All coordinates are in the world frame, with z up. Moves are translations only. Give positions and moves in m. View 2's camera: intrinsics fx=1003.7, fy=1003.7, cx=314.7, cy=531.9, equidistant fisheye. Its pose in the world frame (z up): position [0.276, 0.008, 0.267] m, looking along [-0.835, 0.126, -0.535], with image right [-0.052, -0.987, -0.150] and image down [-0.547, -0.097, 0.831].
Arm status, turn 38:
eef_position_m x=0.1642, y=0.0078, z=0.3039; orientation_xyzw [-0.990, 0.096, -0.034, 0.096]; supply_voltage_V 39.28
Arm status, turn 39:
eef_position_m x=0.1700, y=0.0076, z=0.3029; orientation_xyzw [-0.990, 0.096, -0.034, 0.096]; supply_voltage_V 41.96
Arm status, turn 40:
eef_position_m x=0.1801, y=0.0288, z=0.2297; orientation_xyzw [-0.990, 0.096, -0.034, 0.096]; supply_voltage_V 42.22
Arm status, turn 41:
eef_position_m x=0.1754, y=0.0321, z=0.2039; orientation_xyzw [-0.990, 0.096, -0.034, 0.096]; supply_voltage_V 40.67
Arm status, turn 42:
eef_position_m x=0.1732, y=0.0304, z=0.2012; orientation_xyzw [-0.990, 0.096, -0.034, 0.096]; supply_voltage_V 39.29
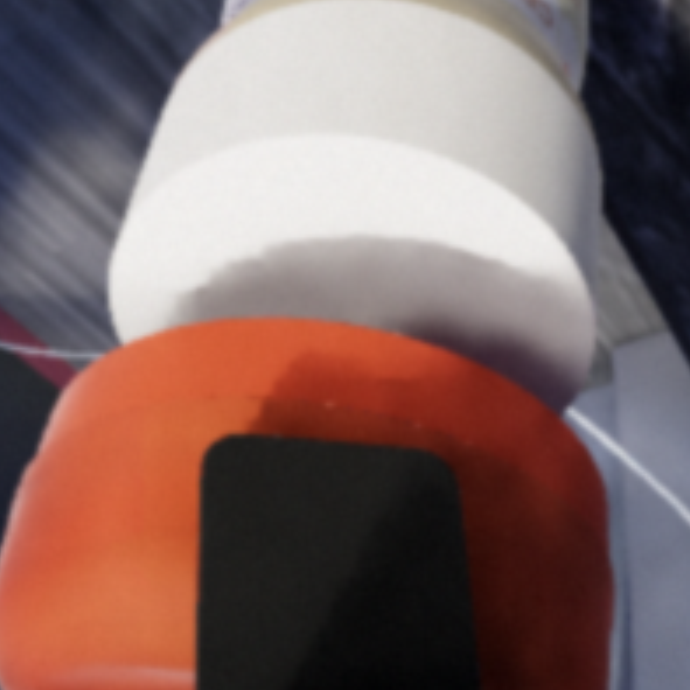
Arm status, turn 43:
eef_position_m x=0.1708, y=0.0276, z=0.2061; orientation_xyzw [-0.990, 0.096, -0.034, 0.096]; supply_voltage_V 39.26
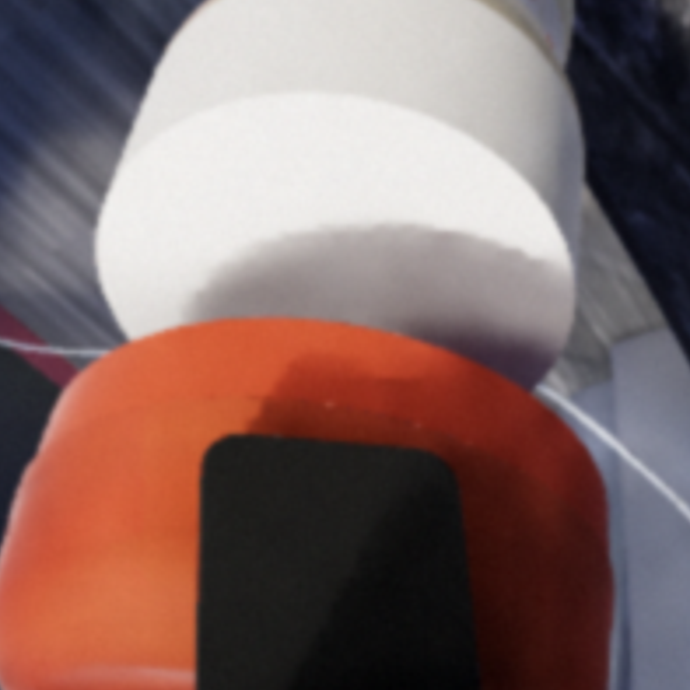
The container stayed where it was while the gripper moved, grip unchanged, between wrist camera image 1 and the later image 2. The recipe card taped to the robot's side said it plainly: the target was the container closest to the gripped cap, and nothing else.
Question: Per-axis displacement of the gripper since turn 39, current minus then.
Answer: x=0.0008, y=0.0200, z=-0.0968
